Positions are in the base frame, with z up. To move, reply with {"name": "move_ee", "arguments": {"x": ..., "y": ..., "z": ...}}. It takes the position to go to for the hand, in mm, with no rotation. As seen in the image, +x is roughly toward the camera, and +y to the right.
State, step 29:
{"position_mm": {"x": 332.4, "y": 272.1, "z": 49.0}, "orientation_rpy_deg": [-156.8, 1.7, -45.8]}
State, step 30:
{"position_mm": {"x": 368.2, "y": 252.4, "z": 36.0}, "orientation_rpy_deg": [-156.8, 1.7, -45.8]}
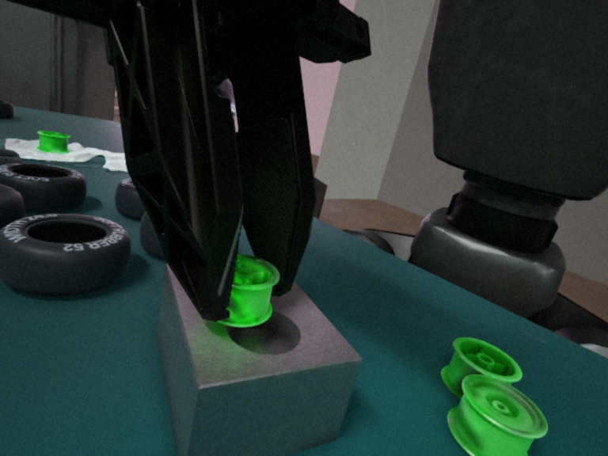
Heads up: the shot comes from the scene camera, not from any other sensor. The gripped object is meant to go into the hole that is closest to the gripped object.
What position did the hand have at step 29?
{"x": 332.4, "y": 272.1, "z": 49.0}

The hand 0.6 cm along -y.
{"name": "move_ee", "arguments": {"x": 368.2, "y": 246.4, "z": 36.0}}
